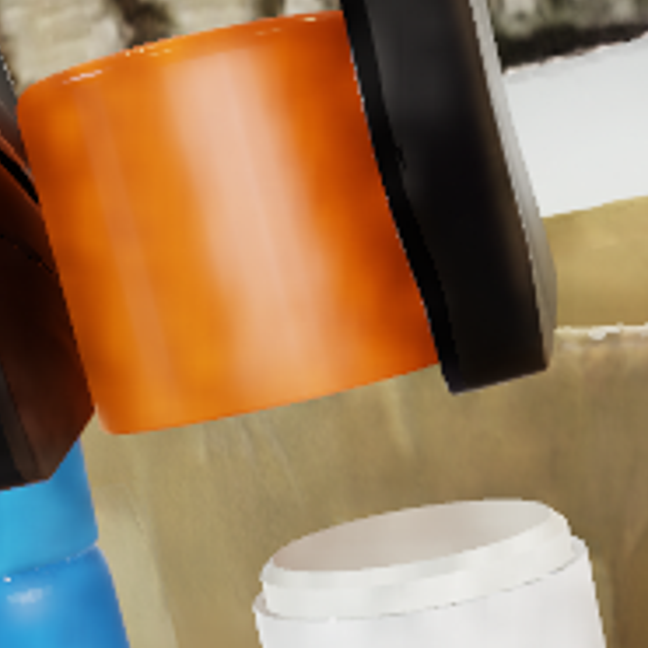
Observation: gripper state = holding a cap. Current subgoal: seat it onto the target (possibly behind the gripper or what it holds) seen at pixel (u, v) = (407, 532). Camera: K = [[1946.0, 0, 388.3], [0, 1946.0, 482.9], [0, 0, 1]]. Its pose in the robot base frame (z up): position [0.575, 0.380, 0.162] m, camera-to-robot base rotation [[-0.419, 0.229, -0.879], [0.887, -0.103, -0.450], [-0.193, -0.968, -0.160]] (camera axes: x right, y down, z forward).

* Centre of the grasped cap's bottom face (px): [284, 390]
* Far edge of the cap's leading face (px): [286, 378]
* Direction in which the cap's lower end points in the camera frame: [0.22, 0.97, 0.13]
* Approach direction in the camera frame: [0.19, 0.97, 0.16]
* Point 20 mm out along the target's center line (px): [354, 263]
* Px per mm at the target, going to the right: 13.6
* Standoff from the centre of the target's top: 11.7 mm
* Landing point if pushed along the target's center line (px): [316, 543]
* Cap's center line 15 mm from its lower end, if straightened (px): [243, 189]

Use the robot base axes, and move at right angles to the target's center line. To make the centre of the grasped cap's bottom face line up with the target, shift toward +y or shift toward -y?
+y

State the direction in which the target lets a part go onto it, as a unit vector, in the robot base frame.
[0.00, 0.00, -1.00]

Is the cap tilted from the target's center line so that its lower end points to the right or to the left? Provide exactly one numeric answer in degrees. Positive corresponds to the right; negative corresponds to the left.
+2

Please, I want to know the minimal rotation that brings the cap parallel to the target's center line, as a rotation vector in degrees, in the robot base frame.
[-2, 1, 0]

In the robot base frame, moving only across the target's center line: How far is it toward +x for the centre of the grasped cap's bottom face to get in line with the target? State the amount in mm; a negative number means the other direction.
-0.6

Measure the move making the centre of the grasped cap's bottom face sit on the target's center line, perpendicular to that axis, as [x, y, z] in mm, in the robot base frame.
[-0.6, 7.4, 0.0]

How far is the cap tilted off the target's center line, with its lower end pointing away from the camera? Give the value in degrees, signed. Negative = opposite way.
-2

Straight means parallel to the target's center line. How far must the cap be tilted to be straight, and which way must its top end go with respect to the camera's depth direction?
2 degrees, top end toward the camera
